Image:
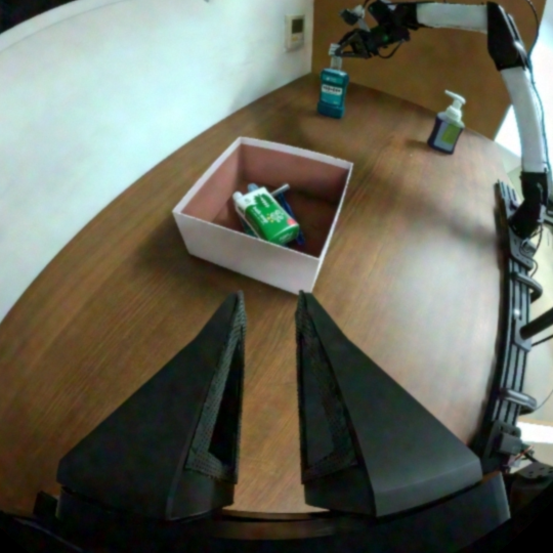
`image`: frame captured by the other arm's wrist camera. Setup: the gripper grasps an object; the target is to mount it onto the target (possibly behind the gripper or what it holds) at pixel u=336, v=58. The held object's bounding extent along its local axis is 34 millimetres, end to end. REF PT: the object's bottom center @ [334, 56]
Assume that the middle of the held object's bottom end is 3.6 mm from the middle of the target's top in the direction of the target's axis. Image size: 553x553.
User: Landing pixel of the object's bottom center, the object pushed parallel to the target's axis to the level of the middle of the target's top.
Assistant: [334, 57]

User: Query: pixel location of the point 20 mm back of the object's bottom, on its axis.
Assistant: [336, 49]

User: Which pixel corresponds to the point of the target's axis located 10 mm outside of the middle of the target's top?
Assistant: [337, 54]

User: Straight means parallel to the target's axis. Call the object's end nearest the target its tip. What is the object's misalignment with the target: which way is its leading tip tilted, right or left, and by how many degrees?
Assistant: Left, 7.5 degrees

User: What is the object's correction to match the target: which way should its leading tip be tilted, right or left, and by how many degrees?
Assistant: Right, 7.5 degrees

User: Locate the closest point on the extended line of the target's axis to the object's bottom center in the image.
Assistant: [336, 56]

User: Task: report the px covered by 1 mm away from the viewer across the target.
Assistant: 0.1
